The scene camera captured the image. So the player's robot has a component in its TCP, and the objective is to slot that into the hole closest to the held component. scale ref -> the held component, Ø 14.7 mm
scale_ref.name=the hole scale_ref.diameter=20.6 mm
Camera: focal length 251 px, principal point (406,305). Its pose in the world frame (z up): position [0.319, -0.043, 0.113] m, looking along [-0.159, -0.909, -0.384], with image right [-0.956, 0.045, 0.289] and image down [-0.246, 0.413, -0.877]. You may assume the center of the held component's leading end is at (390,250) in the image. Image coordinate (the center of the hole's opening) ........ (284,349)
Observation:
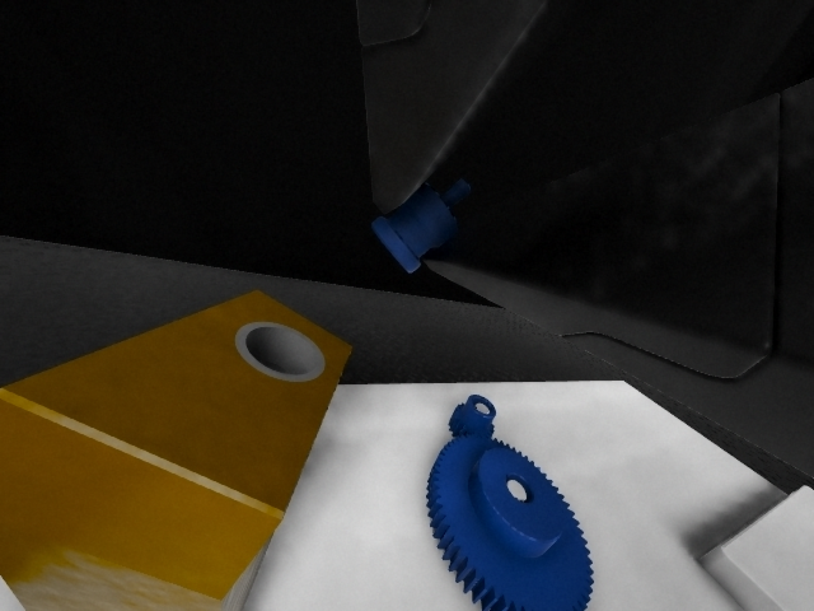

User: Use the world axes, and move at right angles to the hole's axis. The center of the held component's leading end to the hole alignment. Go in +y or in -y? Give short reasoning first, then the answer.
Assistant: Move right ≈ -9.1 mm, along [-0.95, 0.03, -0.32]
Move away from the camera ≈ 8.0 mm, along [0.01, -0.99, -0.12]
y: -9.1 × 0.03 + 8.0 × -0.99 = -8.2 mm
=> -y

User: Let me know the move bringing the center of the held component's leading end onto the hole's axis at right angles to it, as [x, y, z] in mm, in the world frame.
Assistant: [8.7, -8.3, 1.9]

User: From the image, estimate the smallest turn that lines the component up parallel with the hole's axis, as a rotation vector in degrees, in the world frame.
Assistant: [1, 15, 2]

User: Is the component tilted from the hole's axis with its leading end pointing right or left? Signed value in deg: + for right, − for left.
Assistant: -15

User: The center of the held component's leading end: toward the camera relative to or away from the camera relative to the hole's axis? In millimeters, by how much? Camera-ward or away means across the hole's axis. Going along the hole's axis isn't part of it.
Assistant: 8.0 mm toward

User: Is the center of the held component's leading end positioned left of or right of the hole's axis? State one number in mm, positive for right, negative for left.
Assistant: +9.1

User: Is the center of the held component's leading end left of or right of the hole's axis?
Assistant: right
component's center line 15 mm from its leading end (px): (440,207)
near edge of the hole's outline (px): (269,368)
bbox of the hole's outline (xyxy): [245, 326, 317, 374]
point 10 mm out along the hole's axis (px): (301,322)
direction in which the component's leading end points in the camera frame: [-0.77, 0.62, 0.15]
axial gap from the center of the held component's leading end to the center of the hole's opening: 41.7 mm
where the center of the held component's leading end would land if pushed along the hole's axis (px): (304,379)
